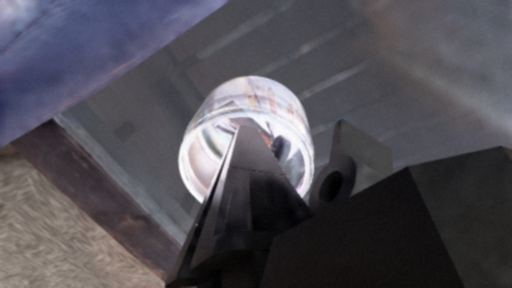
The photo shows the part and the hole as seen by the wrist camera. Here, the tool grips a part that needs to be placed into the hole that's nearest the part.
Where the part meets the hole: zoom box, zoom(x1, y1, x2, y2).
zoom(160, 40, 380, 260)
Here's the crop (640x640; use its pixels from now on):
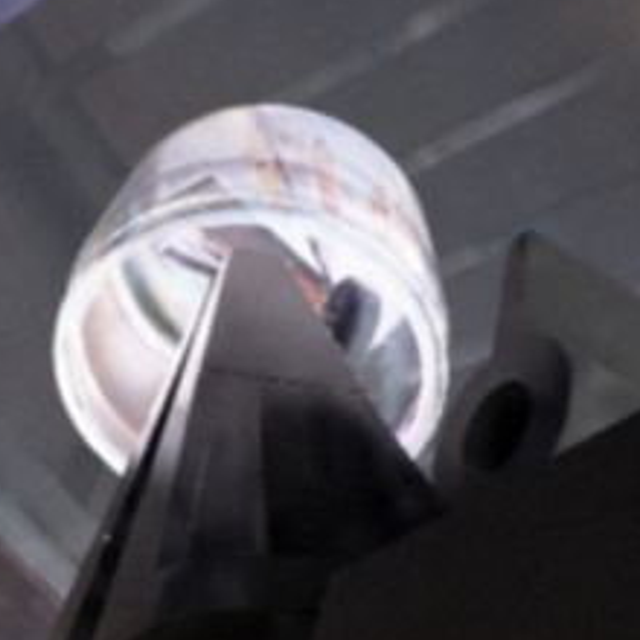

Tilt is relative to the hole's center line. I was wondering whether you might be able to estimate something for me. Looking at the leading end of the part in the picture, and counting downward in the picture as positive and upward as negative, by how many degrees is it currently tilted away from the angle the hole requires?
-6°

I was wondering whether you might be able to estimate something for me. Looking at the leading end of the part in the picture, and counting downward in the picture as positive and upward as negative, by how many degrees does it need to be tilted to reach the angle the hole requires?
+6°

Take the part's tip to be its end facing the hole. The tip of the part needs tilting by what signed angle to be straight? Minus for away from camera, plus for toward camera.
+5°

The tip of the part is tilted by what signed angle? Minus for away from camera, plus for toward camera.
-5°

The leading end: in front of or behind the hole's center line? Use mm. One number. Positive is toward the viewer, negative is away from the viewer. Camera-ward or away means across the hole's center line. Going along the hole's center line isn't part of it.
-8.8

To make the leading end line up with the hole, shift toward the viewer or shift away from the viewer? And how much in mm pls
toward, 8.8 mm

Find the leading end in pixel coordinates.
[355, 330]

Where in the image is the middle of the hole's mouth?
[495, 427]

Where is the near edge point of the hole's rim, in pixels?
[520, 442]

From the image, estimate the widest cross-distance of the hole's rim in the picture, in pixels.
105 px

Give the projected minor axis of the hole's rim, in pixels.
55 px

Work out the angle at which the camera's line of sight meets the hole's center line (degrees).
60°

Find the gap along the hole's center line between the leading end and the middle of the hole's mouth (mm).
30.2 mm

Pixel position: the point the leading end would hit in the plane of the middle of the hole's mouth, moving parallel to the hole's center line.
[482, 401]

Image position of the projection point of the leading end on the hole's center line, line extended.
[359, 353]

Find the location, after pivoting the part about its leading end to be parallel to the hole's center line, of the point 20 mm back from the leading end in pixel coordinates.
[264, 280]

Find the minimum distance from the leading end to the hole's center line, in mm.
9.4 mm
